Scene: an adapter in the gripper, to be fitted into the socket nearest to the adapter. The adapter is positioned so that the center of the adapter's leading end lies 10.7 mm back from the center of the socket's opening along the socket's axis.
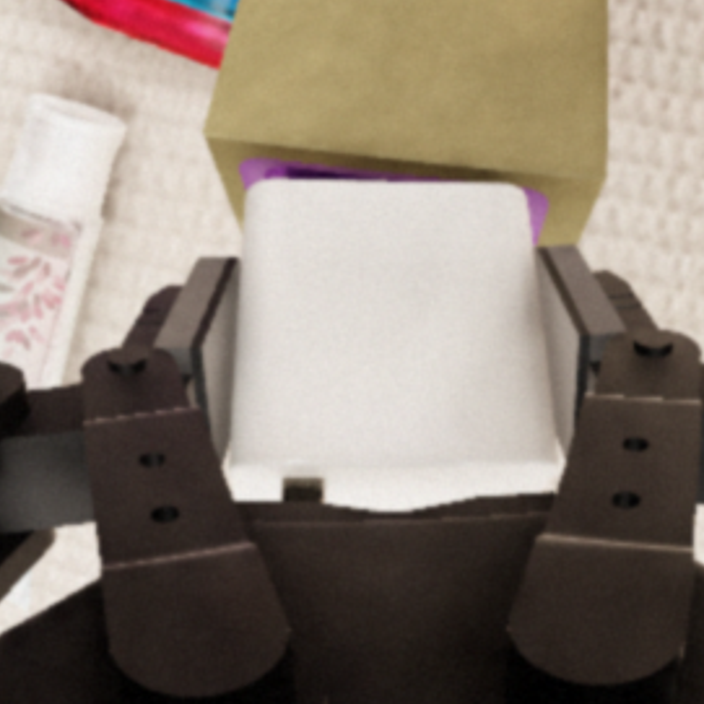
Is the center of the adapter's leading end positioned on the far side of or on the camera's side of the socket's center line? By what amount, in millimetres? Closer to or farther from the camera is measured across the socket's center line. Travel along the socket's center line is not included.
camera's side, 19 mm

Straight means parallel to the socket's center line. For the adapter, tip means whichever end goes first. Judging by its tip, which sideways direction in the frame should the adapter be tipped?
Right

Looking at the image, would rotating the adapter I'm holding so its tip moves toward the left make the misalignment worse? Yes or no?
Yes

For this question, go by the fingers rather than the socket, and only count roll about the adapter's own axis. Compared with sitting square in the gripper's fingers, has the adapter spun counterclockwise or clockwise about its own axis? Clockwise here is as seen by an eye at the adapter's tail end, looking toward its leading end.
clockwise

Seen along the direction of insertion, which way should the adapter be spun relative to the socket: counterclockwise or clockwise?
It should be spun counterclockwise.

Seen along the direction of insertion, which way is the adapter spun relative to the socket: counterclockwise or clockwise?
It's spun clockwise.

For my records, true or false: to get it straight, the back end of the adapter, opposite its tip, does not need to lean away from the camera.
False

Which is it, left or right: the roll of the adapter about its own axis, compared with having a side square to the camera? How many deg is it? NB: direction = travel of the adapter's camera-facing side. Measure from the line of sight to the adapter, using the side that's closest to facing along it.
right, 6 degrees

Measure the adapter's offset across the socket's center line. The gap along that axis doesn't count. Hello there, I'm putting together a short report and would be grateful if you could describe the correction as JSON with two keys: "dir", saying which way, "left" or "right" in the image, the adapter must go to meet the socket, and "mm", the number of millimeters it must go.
{"dir": "right", "mm": 1}

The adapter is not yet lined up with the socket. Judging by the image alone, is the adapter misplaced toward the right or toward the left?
Toward the left

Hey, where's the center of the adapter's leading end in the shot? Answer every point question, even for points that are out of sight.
[383, 221]

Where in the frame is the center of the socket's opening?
[392, 210]

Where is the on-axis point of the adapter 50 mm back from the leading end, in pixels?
[391, 495]

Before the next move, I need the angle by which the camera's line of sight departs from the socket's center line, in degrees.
66 degrees

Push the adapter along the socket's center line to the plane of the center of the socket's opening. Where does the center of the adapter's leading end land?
[391, 168]

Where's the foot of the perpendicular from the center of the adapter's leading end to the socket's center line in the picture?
[385, 259]

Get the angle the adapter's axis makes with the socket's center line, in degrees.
13 degrees
